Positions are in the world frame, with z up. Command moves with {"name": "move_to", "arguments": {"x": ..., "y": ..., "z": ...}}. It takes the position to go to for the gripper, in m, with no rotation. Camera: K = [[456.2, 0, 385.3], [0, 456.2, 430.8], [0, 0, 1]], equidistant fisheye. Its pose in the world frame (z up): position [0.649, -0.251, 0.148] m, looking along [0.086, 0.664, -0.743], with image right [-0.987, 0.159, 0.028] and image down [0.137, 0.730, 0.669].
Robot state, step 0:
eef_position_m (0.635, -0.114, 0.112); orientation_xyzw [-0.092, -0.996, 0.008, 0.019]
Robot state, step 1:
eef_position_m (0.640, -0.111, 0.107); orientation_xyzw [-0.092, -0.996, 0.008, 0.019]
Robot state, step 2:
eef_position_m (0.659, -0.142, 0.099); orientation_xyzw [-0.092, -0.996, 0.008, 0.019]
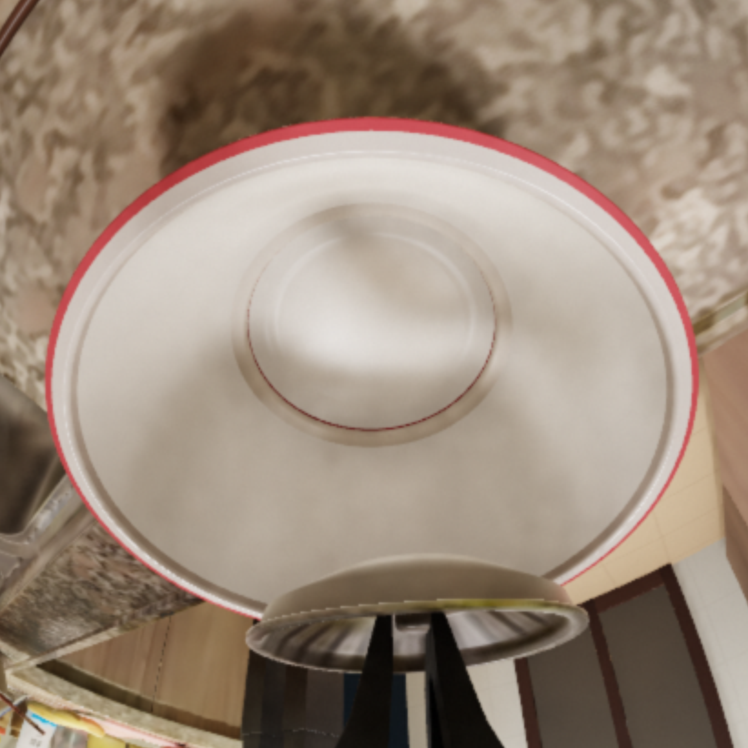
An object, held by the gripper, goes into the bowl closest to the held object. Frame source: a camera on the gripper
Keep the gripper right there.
{"name": "move_to", "arguments": {"x": 0.659, "y": -0.142, "z": 0.099}}

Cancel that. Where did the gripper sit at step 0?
(0.635, -0.114, 0.112)
